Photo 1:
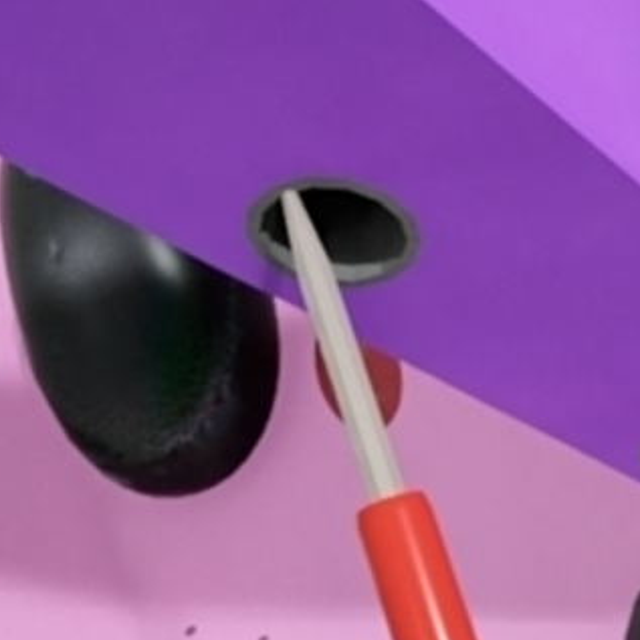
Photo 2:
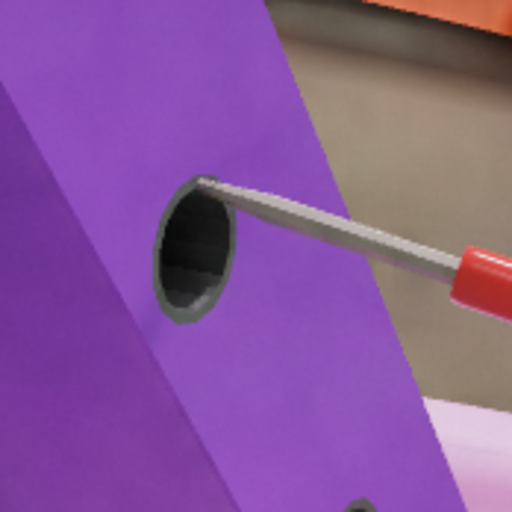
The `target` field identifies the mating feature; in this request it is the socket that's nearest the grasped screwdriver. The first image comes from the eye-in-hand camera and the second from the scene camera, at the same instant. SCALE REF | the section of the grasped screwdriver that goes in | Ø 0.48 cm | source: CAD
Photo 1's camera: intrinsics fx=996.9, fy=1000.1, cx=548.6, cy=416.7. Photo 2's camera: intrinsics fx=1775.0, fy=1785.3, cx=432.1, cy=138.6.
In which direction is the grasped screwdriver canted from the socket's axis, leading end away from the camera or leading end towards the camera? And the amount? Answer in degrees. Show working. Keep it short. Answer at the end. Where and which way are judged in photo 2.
If it were straight, the grasped screwdriver would be seen about 57° from end-on
It's seen about 78° from end-on
Its tail end leans 78 - 57 = 21° away from the camera, so its leading end points towards the camera
Final answer: towards, 21°
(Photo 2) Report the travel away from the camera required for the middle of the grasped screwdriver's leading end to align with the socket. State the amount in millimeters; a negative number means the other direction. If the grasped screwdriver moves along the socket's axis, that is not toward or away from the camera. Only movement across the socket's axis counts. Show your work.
Photo 2: leading end at (198, 184), socket at (195, 249)
Photo 1: leading end at (289, 194), socket at (334, 236)
Let g be the gap along the axis, d the offset away from photo 2's camera, and s the offset downward in photo 2
s ≈ -5.2 mm
In photo 2 it looks -0.8 mm out along the axis: 0.84 g + 0.54 d + 0.01 s = -0.8
In photo 1 it looks -3.1 mm across the axis (right is positive): 1.0 d + 0.01 s = -3.1
Solving: g = 1.1 mm, d = -3.0 mm
Final answer: 3.0
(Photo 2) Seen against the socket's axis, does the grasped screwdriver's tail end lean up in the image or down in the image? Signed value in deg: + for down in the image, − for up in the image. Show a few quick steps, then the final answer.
Leading end at (198, 184)
20 mm back along its center line: (434, 264)
If it were straight, that would be at (420, 220)
The difference has a component of 40.0 px down in the image
At about 13.06 px/mm, that's 40.0 / 13.06 = 3.1 mm
Its tail end leans asin(3.1 / 20) = 9° that way, so its leading end points up in the image
Final answer: 9
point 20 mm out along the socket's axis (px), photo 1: (314, 490)
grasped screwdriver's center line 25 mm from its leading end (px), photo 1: (405, 551)
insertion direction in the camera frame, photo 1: [-0.04, -0.87, 0.49]
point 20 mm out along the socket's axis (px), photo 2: (413, 289)
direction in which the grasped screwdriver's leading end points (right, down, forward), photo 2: [-0.94, -0.31, 0.10]
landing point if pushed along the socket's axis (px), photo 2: (187, 182)
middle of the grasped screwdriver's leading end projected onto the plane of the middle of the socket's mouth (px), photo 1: (290, 181)
